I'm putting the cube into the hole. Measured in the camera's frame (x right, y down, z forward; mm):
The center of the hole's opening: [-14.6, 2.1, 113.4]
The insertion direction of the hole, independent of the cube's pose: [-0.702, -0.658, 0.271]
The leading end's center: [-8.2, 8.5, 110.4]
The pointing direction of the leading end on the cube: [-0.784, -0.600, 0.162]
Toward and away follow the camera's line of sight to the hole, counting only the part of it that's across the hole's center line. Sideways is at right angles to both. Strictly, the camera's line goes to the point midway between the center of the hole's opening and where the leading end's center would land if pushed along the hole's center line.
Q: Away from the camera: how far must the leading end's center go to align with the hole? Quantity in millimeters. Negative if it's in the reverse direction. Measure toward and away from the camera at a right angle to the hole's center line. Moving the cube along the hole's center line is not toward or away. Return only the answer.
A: 0

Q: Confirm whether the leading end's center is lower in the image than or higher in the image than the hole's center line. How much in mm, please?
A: 0 mm

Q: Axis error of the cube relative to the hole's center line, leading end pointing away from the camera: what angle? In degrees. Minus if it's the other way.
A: -6

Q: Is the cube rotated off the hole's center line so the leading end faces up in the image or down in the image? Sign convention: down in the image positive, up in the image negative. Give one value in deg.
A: 6
